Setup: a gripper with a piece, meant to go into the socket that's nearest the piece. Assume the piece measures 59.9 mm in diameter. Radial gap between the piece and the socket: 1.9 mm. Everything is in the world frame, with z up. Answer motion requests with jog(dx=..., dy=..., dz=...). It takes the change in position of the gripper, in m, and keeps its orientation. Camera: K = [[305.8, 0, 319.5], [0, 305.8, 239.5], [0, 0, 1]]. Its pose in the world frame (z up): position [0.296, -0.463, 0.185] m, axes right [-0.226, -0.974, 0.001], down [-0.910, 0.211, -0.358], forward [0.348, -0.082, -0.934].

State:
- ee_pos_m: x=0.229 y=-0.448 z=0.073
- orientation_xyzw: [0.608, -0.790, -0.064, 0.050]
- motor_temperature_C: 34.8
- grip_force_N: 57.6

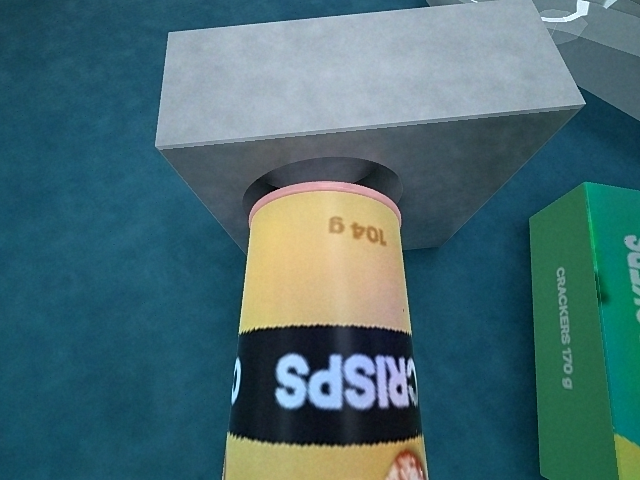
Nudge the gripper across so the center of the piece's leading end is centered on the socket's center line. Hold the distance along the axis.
jog(dx=0.000, dy=0.000, dz=0.003)
